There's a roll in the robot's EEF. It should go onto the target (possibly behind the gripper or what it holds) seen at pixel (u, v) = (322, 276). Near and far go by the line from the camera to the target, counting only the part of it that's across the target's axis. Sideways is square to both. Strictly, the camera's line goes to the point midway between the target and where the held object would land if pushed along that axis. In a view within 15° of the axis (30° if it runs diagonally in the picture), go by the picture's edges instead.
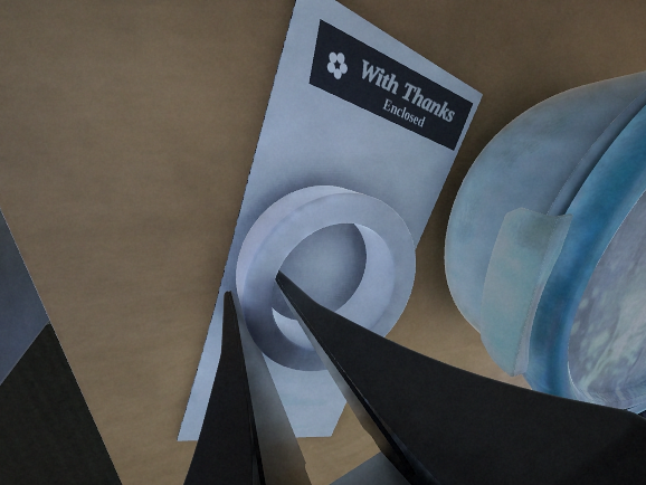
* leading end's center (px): (316, 269)
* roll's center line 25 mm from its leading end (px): (337, 291)
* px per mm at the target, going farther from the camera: 1.7
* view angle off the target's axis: 32°
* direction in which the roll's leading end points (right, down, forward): [-0.34, -0.36, 0.87]
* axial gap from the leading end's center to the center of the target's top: 9 mm
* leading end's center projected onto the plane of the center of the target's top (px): (310, 262)
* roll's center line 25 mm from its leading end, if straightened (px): (336, 292)
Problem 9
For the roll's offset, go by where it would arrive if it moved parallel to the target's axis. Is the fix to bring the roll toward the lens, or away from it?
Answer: Away from the lens, 11 mm.
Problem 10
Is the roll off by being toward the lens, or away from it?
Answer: Toward the lens, 11 mm.
